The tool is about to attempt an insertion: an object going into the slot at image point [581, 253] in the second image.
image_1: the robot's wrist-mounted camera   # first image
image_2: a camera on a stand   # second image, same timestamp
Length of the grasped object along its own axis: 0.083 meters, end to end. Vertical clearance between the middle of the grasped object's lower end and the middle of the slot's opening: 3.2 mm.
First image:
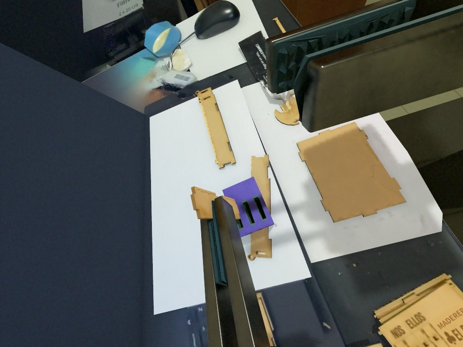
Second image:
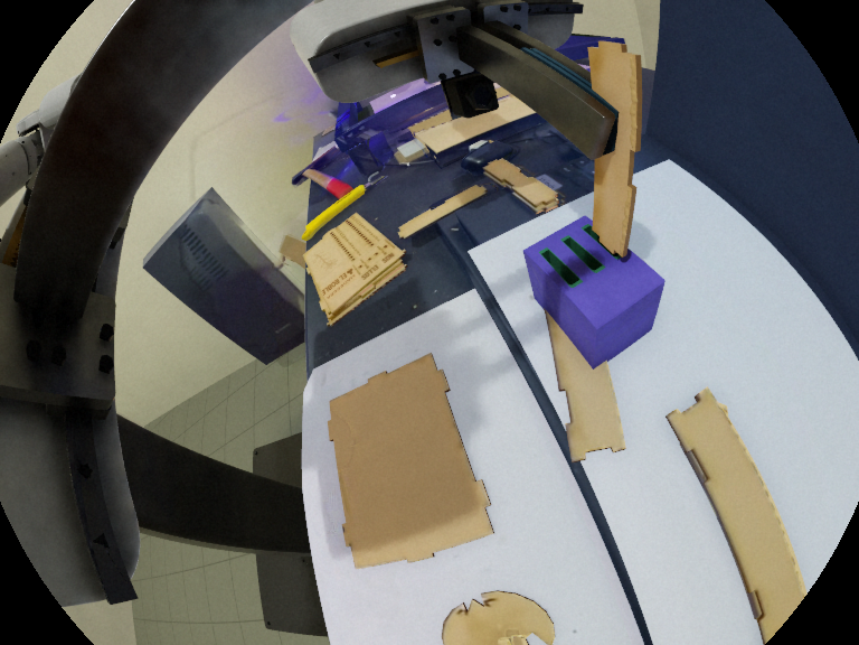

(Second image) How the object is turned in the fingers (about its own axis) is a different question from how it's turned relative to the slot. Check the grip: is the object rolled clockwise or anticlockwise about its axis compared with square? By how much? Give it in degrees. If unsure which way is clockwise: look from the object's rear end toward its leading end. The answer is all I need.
Clockwise, 4°
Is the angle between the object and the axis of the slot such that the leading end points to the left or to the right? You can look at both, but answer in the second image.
Left
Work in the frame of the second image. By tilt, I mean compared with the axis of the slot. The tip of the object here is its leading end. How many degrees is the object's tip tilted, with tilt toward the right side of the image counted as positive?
-6°
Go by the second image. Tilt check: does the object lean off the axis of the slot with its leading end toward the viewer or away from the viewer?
Toward
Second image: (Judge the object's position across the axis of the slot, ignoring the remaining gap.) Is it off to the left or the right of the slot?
right
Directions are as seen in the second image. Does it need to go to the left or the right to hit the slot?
left
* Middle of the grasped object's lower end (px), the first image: (237, 209)
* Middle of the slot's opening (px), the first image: (248, 212)
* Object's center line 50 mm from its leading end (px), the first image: (216, 205)
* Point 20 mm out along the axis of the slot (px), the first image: (245, 210)
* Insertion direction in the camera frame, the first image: [0.24, 0.28, 0.93]
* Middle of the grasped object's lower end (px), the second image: (608, 246)
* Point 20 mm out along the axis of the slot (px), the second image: (578, 217)
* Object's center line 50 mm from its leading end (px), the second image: (616, 136)
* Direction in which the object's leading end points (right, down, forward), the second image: [0.28, 0.60, 0.75]
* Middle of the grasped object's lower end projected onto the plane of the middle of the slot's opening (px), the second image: (608, 251)
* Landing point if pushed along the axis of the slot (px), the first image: (237, 209)
